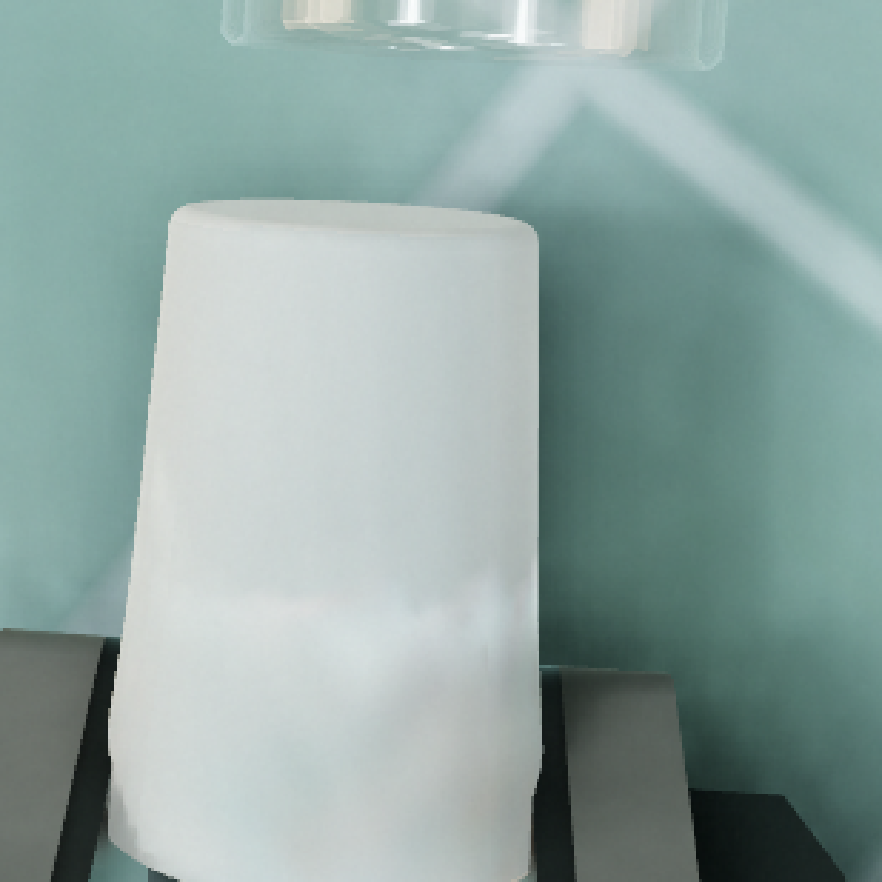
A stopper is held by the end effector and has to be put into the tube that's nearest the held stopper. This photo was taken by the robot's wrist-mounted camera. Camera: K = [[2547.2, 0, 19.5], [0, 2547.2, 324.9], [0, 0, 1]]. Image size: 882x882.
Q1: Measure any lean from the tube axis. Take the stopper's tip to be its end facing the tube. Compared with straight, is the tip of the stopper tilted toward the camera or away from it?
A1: The tip is tilted 2° toward the camera.

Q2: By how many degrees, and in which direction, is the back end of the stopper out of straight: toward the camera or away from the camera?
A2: 2°, away from the camera

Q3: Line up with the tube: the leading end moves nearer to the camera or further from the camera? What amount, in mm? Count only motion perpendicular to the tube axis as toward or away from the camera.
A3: Unclear from this view: somewhere between 20.0 mm nearer and 5.0 mm nearer. A closer look or another angle would help.

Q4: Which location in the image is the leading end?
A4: (353, 213)

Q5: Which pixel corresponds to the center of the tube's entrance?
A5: (467, 52)

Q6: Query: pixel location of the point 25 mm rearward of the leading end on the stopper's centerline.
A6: (322, 771)

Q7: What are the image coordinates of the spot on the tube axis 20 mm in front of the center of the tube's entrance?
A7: (431, 544)

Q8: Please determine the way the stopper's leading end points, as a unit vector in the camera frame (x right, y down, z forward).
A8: [0.04, -0.99, -0.13]

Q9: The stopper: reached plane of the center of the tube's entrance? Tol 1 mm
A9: No

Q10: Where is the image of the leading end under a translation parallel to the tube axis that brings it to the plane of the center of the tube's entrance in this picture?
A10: (364, 51)

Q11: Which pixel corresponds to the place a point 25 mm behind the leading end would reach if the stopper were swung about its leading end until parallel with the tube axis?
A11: (315, 776)
